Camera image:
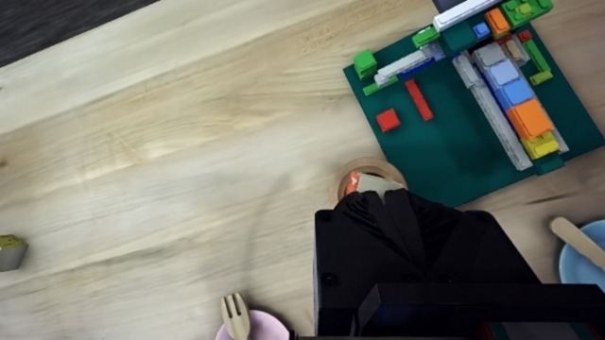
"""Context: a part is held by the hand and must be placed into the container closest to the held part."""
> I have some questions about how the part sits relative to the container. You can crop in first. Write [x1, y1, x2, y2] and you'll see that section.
[310, 160, 410, 260]
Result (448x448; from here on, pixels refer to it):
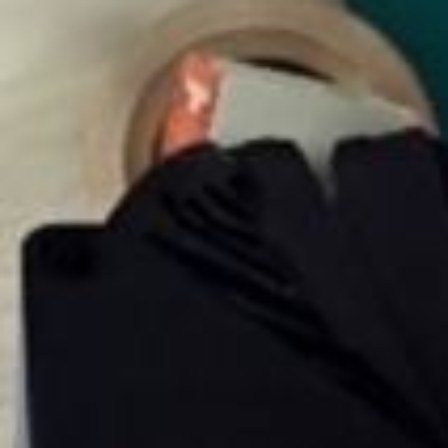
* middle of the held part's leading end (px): (256, 159)
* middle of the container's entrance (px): (258, 161)
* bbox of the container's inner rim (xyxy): [125, 28, 396, 294]
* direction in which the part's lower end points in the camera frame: [-0.01, -0.09, 1.00]
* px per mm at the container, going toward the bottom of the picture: 6.0
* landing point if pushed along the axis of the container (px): (257, 161)
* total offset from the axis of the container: 0.1 mm
